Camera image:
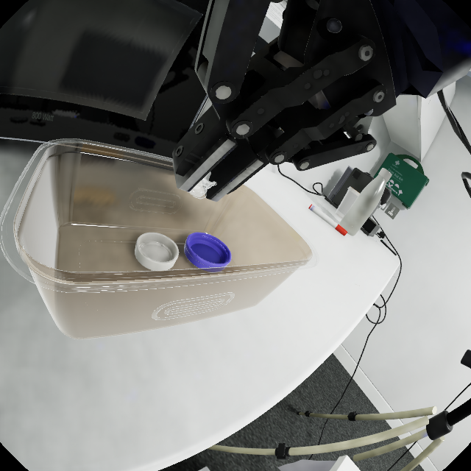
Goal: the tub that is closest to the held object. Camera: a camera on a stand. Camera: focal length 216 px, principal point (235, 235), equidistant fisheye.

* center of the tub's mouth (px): (191, 195)
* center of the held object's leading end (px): (191, 186)
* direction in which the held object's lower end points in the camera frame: [-0.70, 0.58, 0.41]
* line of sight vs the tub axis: 68°
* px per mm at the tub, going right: 1.8
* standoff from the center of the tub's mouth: 3.1 mm
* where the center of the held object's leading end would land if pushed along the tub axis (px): (189, 191)

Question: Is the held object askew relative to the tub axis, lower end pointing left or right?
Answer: left

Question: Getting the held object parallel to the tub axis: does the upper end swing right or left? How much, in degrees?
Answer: left, 17°

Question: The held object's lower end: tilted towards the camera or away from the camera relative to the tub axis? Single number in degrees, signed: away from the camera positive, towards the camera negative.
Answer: 5

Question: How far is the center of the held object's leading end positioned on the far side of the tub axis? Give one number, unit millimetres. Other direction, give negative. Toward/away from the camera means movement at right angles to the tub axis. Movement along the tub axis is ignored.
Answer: 4.1
